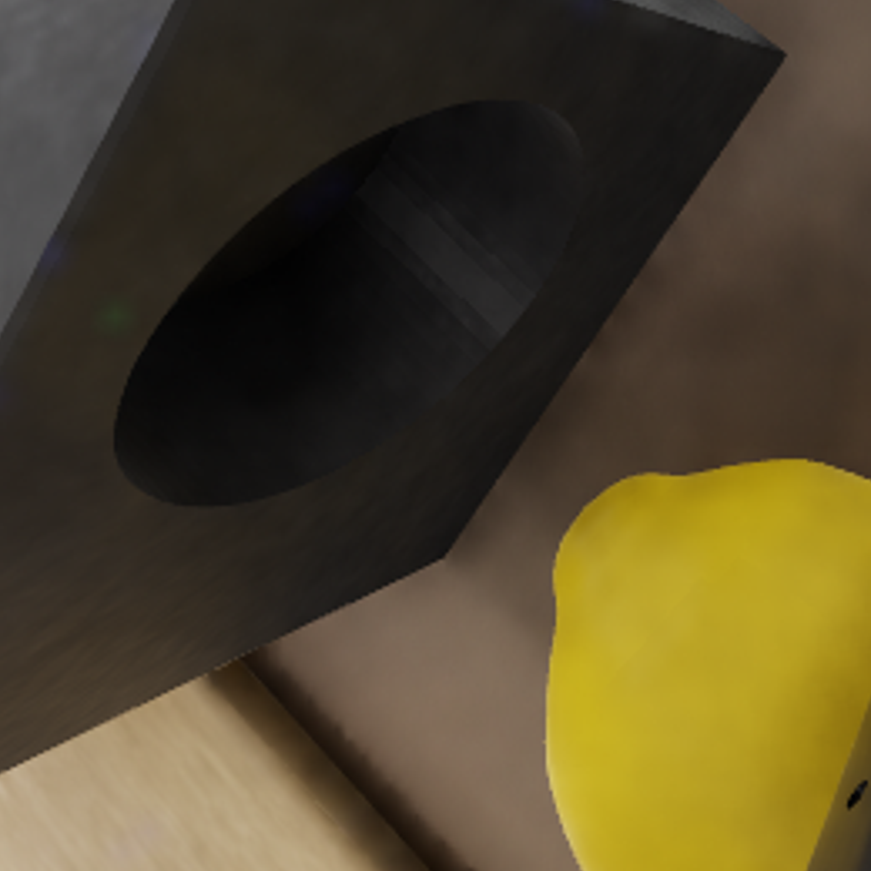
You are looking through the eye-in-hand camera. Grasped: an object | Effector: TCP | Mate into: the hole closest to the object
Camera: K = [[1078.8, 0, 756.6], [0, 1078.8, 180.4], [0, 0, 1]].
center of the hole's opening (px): (387, 311)
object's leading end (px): (585, 506)
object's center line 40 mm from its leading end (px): (795, 721)
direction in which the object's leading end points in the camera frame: [-0.72, -0.67, 0.15]
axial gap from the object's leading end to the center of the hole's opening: 0.030 m
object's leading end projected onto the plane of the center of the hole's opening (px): (444, 363)
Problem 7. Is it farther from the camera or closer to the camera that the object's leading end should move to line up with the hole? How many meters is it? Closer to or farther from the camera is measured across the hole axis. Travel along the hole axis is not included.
closer, 0.024 m
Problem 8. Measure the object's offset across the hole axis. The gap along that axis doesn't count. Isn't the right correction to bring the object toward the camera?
Yes
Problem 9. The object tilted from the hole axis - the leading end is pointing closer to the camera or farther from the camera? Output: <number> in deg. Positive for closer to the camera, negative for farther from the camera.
+10
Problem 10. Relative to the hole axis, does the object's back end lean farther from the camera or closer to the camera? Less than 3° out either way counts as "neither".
farther
